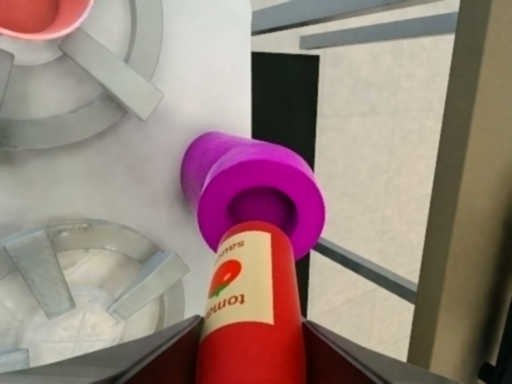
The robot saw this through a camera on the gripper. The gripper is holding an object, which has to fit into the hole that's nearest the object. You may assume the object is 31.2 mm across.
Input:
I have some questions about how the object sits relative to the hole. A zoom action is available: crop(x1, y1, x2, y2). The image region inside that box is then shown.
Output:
crop(130, 94, 420, 384)
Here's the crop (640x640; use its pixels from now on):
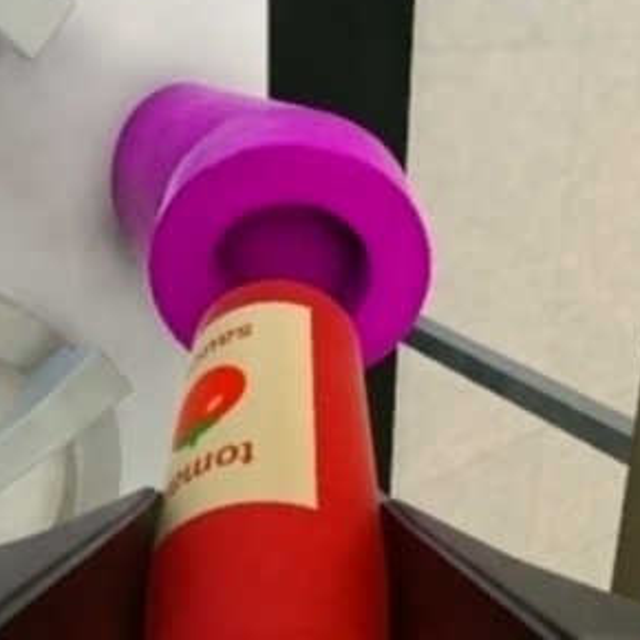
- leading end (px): (276, 348)
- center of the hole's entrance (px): (289, 276)
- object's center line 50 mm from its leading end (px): (268, 567)
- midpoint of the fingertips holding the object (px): (262, 519)
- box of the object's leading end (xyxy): [194, 277, 358, 413]
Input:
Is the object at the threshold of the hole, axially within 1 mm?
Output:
no
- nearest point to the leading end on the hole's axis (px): (291, 355)
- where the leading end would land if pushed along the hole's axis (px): (276, 269)
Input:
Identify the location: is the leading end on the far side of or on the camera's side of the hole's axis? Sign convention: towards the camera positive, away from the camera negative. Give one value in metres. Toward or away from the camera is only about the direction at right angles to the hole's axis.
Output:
0.0017
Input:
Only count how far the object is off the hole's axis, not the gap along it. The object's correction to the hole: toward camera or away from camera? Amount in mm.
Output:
Away from camera, 1.7 mm.
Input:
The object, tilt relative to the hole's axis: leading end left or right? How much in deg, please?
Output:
right, 1.1 deg
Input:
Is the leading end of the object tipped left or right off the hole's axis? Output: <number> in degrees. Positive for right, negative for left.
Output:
1.1
